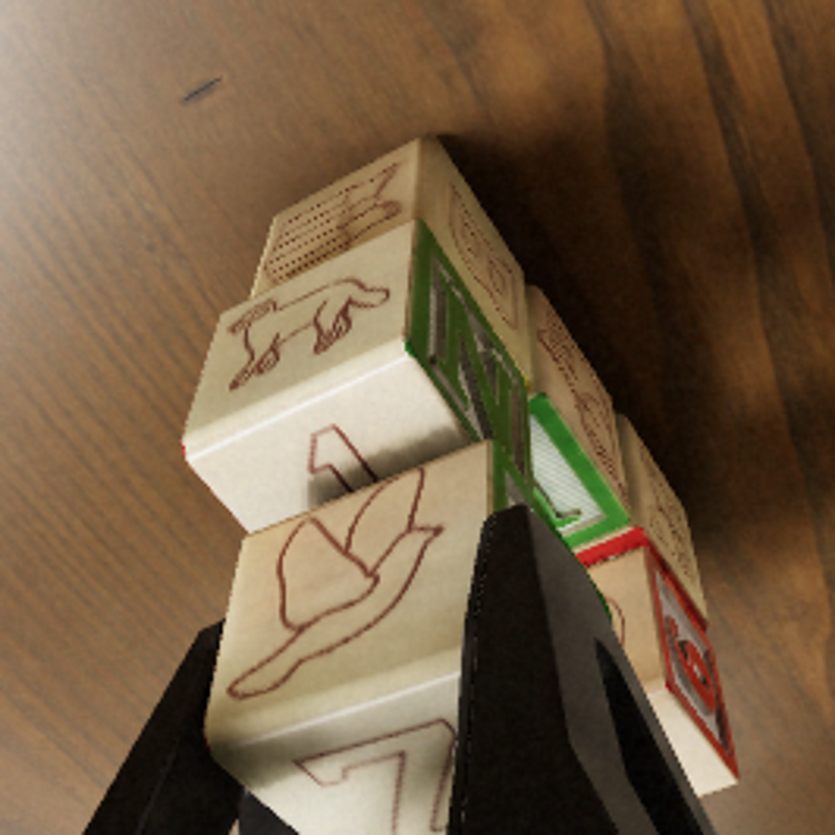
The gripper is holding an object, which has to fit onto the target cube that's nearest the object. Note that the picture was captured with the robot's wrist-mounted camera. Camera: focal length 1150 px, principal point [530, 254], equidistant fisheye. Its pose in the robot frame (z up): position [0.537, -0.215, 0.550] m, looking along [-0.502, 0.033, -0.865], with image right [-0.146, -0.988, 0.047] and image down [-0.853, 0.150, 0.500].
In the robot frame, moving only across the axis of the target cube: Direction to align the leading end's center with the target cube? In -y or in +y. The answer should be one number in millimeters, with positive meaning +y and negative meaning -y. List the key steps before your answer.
Move right ≈ 8.9 mm, along [-0.17, -0.99, 0.00]
Move away from the camera ≈ 23.8 mm, along [-0.99, 0.17, 0.00]
y: 8.9 × -0.99 + 23.8 × 0.17 = -4.8 mm
So: -4.8

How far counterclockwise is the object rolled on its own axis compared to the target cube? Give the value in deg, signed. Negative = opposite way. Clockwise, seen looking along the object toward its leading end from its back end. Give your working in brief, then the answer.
Across its leading end, its midline runs from [319, 609] to [556, 523]
Matched to the target cube, that would run from [322, 612] to [553, 519]
So it's rolled about 2° clockwise
So: -2

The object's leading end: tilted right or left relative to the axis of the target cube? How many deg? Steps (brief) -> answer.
Leading end at [433, 569]
20 mm back along its center line: [427, 712]
If it were straight, that would be at [430, 713]
The difference has a component of 2.1 px left
At about 10.28 px/mm, that's 2.1 / 10.28 = 0.2 mm
Its back end leans asin(0.2 / 20) = 1° that way, so its leading end points right
So: Right, 1 degree

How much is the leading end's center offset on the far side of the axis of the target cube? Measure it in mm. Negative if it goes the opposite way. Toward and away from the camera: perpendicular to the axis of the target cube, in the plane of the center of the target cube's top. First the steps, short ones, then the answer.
Leading end at [433, 569], target cube at [502, 501]
Gap along the axis ≈ 37.3 mm
Pushed straight on, it lands at [438, 371]
Its miss has a component of 130.0 px towards the camera
Scale that way ≈ 5.45 px/mm
Offset = 130.0 / 5.45 = 23.9 mm
So: -23.9

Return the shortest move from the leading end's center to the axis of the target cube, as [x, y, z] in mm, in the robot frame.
[-25.0, -4.8, 0.0]

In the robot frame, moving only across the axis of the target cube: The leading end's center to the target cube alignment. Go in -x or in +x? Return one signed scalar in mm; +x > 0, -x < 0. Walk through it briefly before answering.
Move right ≈ 8.9 mm, along [-0.17, -0.99, 0.00]
Move away from the camera ≈ 23.8 mm, along [-0.99, 0.17, 0.00]
x: 8.9 × -0.17 + 23.8 × -0.99 = -25.1 mm
So: -25.1

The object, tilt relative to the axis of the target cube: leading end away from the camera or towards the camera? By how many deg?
0 degrees

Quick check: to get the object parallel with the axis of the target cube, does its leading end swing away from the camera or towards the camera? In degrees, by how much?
0 degrees

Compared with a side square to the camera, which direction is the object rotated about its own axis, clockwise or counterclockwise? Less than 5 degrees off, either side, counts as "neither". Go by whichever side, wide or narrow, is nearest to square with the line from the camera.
Counterclockwise

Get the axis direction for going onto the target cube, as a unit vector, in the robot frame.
[0.00, 0.00, -1.00]

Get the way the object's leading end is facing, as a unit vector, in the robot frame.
[-0.01, -0.01, -1.00]

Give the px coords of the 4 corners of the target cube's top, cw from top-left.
[360, 473], [545, 389], [638, 525], [466, 596]

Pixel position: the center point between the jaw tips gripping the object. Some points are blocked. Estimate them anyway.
[388, 601]

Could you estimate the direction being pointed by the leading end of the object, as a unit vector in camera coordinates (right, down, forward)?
[-0.04, -0.50, 0.87]

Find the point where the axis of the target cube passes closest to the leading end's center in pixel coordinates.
[511, 700]
